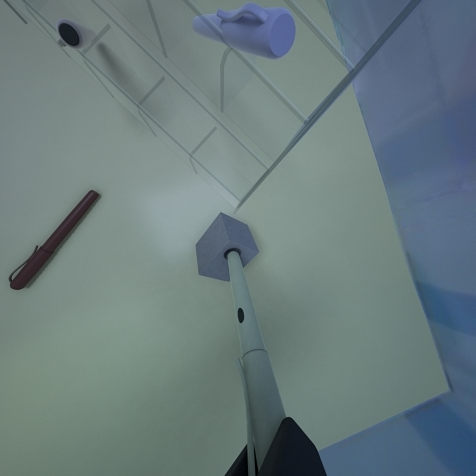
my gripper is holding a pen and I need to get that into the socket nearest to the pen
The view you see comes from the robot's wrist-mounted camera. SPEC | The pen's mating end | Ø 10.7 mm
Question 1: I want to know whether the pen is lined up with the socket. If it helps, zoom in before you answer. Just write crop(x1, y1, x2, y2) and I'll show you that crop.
crop(170, 220, 270, 320)
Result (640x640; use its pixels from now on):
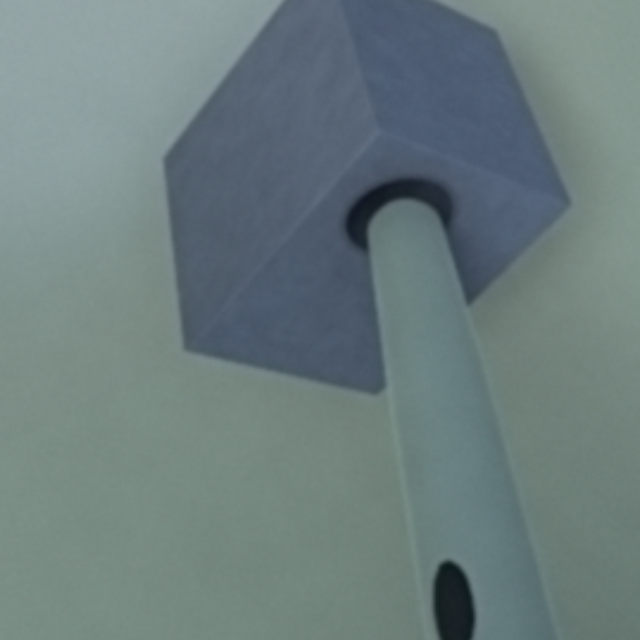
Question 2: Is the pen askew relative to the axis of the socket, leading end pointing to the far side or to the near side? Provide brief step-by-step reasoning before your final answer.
If it were straight, the pen would be seen about 50° from end-on
It's seen about 37° from end-on
Its back end leans 50 - 37 = 13° to the near side, so its leading end points to the far side
Answer: far side
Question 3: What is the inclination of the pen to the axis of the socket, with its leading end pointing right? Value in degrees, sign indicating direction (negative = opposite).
3
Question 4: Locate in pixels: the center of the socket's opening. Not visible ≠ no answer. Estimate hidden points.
(399, 217)
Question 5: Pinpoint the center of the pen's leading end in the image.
(402, 221)
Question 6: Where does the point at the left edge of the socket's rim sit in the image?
(346, 233)
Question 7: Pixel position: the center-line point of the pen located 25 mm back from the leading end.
(429, 345)
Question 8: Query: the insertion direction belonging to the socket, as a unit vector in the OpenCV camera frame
[-0.24, -0.67, 0.70]
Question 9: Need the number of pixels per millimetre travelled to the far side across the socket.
4.7
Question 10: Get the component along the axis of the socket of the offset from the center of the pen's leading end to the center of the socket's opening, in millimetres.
2.7
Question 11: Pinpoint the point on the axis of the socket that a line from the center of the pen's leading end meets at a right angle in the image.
(403, 231)
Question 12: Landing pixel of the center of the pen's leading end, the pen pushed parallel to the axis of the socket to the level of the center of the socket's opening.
(398, 207)
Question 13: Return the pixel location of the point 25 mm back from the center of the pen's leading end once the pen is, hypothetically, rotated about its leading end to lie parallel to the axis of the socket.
(447, 372)
